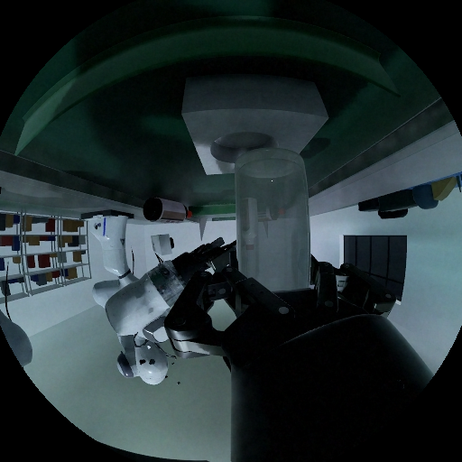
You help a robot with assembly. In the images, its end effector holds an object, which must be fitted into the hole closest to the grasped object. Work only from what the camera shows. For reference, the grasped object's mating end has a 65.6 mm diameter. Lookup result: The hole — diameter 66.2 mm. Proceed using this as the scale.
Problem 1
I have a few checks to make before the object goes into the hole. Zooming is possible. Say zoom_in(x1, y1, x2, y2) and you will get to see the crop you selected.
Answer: zoom_in(130, 80, 400, 350)
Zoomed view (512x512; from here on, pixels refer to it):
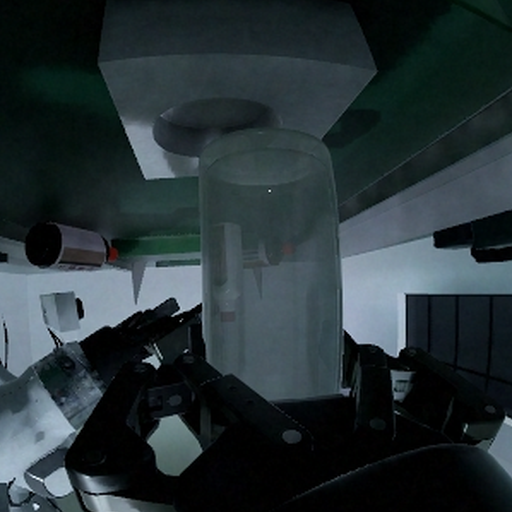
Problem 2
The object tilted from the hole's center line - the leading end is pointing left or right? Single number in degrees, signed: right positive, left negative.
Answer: +1
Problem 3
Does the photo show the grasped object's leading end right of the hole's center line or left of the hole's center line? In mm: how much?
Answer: 22 mm right
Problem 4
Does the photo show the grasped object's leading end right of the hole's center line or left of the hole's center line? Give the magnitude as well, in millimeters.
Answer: 22 mm right
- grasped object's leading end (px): (263, 155)
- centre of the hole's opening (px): (217, 132)
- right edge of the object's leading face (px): (326, 154)
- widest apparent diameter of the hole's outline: 130 px
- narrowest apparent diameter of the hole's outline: 59 px
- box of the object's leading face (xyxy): [200, 125, 326, 176]
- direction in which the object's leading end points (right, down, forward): [-0.03, -1.00, 0.02]
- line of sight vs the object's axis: 66°
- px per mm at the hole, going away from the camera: 0.9
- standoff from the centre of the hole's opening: 15 mm
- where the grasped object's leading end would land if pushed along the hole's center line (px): (260, 130)
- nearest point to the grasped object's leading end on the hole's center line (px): (219, 157)
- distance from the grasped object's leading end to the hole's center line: 22 mm
